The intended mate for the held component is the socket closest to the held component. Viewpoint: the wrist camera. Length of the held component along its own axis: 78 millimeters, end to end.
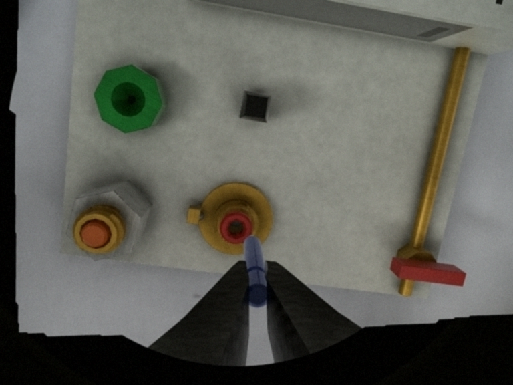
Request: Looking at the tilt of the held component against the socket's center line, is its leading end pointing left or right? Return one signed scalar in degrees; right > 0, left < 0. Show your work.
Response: Leading end at (251, 238)
50 mm back along its center line: (254, 269)
If it were straight, that would be at (258, 280)
The difference has a component of 2.6 px left
At about 2.72 px/mm, that's 2.6 / 2.72 = 1.0 mm
Its rear end leans asin(1.0 / 50) = 1° that way, so its leading end points right
So: 1
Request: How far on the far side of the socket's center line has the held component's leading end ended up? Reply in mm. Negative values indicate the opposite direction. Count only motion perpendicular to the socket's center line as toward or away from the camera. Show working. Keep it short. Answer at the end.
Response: Leading end at (251, 238), socket at (236, 229)
Gap along the axis ≈ 25.6 mm
Pushed straight in, it lands at (249, 224)
Its miss has a component of 3.4 px closer to the camera
Scale that way ≈ 1.76 px/mm
Offset = 3.4 / 1.76 = 1.9 mm
So: -1.9
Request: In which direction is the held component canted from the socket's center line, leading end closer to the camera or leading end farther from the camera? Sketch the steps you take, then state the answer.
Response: If it were straight, the held component would be seen about 18° from end-on
It's seen about 13° from end-on
Its rear end leans 18 - 13 = 5° closer to the camera, so its leading end points farther from the camera
So: farther
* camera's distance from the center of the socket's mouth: 22.7 cm
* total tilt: 5 degrees
